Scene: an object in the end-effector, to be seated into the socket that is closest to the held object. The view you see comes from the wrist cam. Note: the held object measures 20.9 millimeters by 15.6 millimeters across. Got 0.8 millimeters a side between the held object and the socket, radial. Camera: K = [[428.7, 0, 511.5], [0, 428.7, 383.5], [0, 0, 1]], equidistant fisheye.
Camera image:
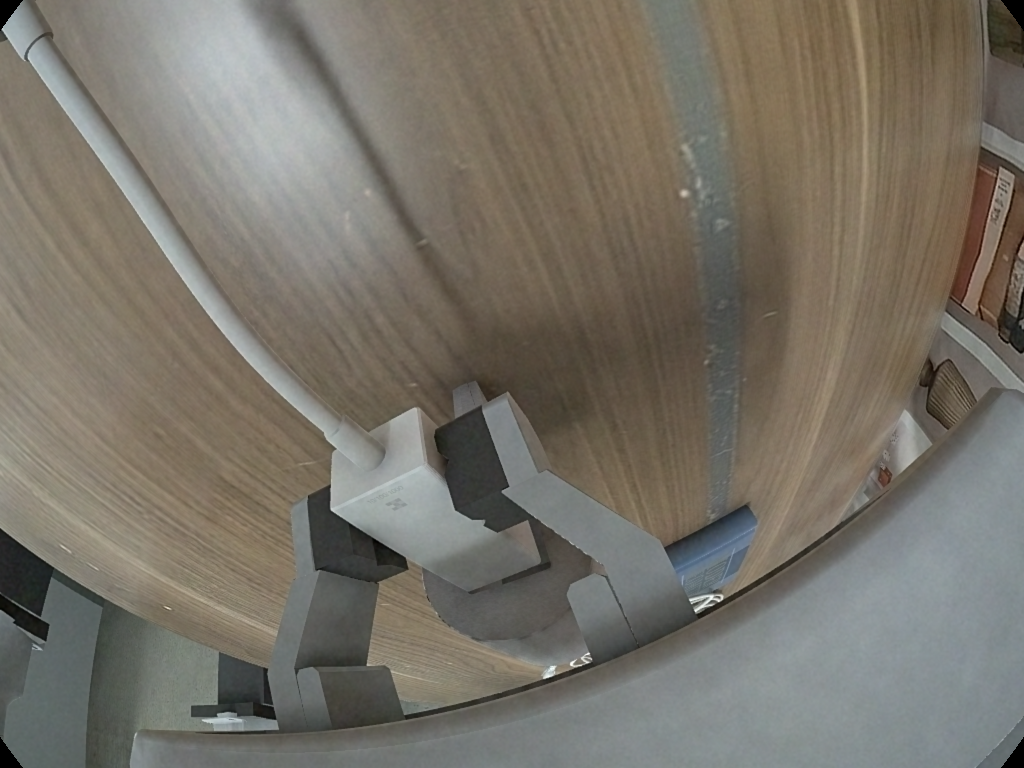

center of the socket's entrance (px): (502, 553)
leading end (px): (497, 552)
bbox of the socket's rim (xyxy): [457, 511, 552, 595]
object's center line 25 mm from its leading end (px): (445, 514)
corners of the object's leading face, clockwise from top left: (456, 541), (525, 510), (542, 563), (467, 593)
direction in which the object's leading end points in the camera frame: [0.41, 0.62, 0.67]
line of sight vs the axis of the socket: 30°
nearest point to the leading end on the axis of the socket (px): (499, 549)
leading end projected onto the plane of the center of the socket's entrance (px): (500, 555)
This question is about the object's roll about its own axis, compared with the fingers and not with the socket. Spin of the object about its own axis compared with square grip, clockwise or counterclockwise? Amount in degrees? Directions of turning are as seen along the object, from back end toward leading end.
1° clockwise
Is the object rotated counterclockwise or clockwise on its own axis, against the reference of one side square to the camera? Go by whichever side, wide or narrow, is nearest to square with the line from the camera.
clockwise
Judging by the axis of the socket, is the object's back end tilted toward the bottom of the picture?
yes
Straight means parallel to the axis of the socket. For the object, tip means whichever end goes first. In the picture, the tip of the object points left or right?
right
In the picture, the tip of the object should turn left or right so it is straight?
left
